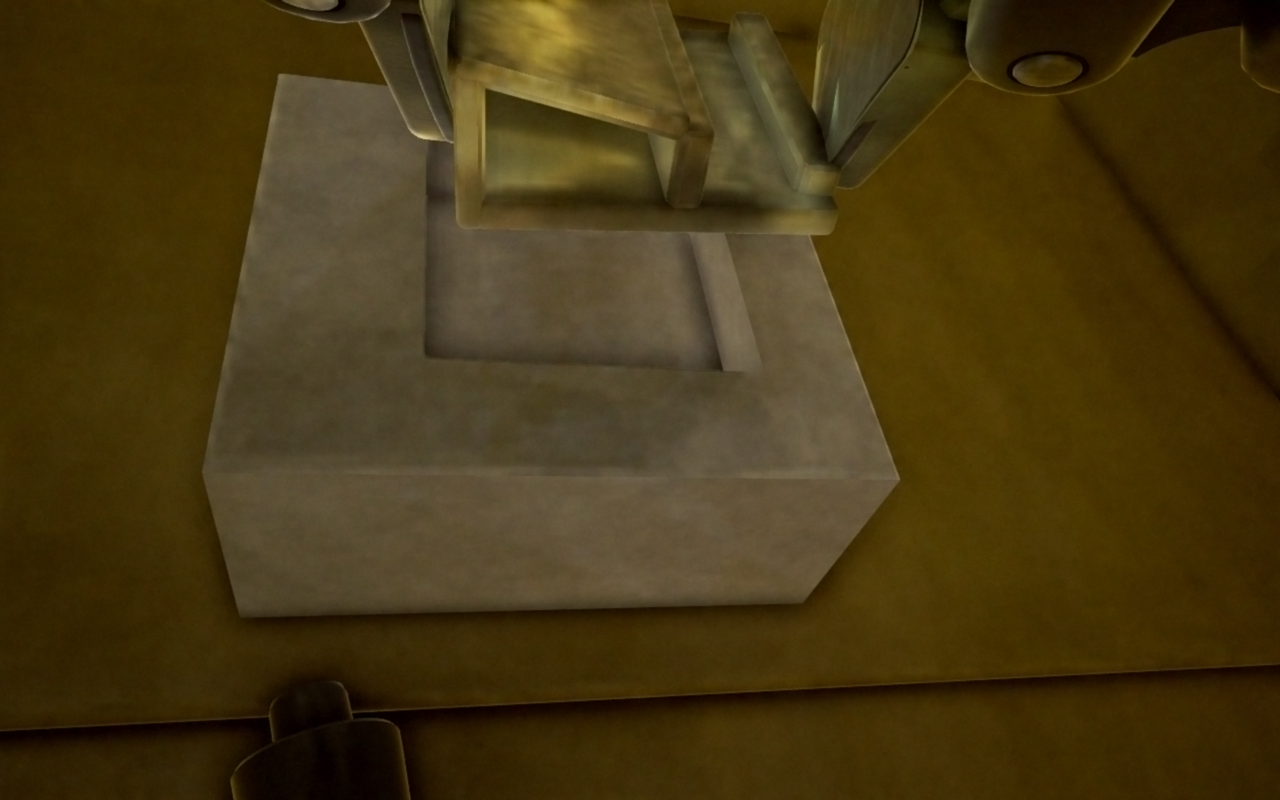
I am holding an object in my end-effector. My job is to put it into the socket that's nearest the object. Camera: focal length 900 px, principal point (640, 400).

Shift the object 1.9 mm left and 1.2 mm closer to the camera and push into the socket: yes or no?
No. Swing the object's top 6 deg right and 3 deg closer to the camera, pivoting on its bottom. Then make that move, and guide it straight in.
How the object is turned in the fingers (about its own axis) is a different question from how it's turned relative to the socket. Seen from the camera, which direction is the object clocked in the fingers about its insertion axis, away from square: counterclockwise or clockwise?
counterclockwise
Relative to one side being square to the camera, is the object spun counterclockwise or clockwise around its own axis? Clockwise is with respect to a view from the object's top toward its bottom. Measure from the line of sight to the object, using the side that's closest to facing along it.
Counterclockwise
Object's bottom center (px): (627, 131)
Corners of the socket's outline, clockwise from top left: (426, 131), (704, 160), (764, 372), (423, 357)
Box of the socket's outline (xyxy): [423, 131, 764, 372]
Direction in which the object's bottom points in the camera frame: [-0.12, 0.68, 0.72]
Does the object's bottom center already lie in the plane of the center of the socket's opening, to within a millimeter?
No
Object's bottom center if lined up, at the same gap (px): (610, 132)
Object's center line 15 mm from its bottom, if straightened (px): (654, 18)
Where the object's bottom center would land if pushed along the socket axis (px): (599, 242)
